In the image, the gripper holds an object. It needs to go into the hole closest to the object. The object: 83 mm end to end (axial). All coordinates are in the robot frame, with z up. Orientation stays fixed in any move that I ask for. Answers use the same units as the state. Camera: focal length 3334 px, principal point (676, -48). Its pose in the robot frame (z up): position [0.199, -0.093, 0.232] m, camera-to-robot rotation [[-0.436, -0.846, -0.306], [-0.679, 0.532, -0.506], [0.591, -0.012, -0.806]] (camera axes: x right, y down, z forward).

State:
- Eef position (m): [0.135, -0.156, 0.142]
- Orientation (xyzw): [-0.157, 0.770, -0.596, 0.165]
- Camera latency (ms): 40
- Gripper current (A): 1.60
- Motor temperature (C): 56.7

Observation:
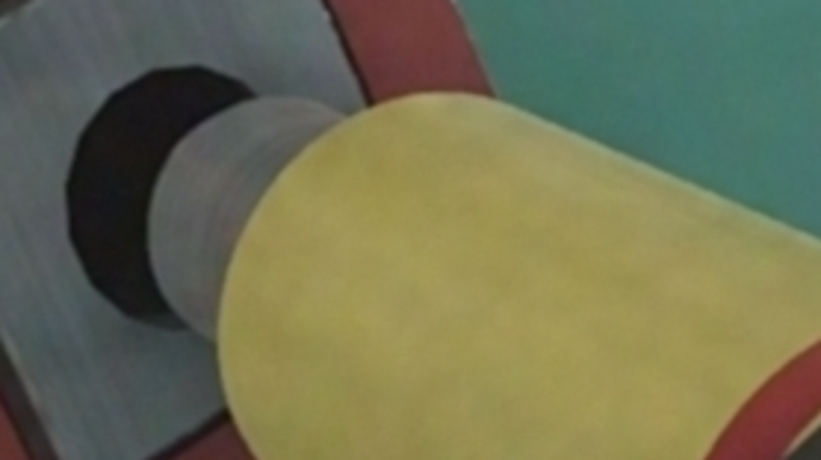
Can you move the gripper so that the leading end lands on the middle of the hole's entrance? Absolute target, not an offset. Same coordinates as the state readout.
[0.136, -0.155, 0.138]
